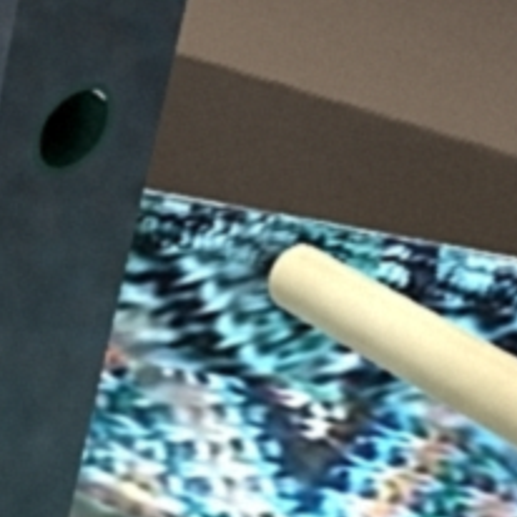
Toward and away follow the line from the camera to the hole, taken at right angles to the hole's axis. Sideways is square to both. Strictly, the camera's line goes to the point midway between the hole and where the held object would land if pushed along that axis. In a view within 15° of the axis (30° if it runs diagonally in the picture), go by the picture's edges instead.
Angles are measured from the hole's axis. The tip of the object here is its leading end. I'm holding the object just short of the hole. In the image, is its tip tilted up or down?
Down
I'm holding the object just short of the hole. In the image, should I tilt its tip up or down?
Up
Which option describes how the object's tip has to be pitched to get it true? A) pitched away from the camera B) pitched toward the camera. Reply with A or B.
B
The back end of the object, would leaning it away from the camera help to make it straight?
Yes
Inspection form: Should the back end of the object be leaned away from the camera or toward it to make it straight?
The back end should be leaned 11° away from the camera.
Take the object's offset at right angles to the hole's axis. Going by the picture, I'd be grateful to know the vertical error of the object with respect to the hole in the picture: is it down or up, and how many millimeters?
Up, 1 mm
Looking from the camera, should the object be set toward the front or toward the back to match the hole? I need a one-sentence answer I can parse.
It should be set toward the back.
